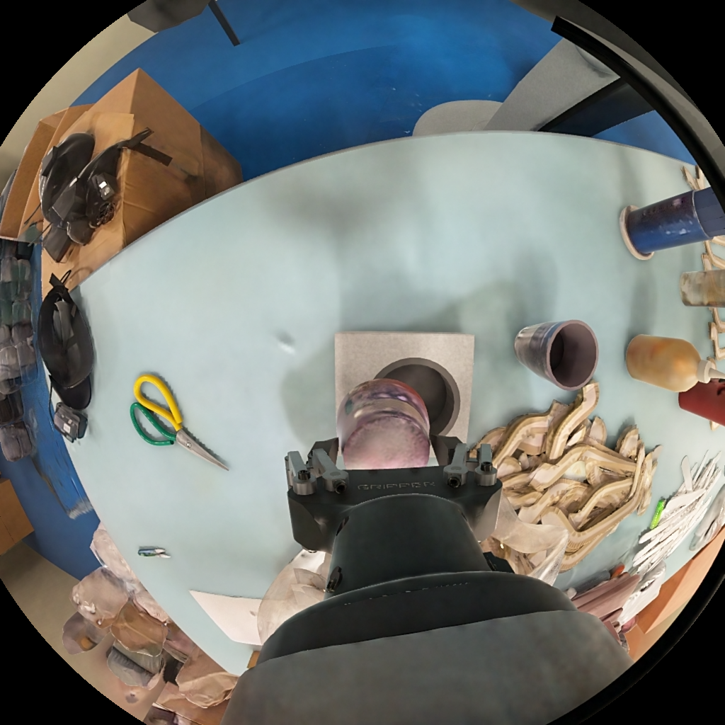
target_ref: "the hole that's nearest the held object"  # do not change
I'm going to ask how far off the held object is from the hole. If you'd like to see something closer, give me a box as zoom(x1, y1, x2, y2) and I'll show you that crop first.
zoom(280, 280, 510, 510)
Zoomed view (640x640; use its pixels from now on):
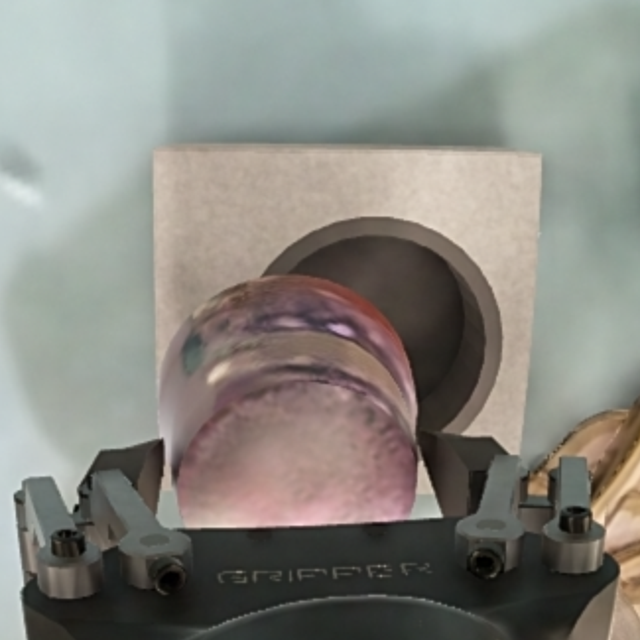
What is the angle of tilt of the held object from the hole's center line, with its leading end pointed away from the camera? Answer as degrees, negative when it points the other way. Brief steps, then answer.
Leading end at [285, 398]
50 mm back along its center line: [295, 472]
If it were straight, that would be at [285, 462]
The difference has a component of 11.2 px away from the camera
At about 3.39 px/mm, that's 11.2 / 3.39 = 3.3 mm
Its tail end leans asin(3.3 / 50) = 4° that way, so its leading end points toward the camera
Answer: -4
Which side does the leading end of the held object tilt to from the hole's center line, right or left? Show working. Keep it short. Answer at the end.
Leading end at [285, 398]
50 mm back along its center line: [295, 472]
If it were straight, that would be at [285, 462]
The difference has a component of 8.3 px right
At about 3.78 px/mm, that's 8.3 / 3.78 = 2.2 mm
Its tail end leans asin(2.2 / 50) = 3° that way, so its leading end points left
Answer: left
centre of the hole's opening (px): [372, 350]
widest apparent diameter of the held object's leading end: 254 px
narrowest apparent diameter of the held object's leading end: 231 px
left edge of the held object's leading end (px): [160, 421]
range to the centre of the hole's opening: 29.5 cm
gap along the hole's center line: 35.0 mm
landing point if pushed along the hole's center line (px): [285, 365]
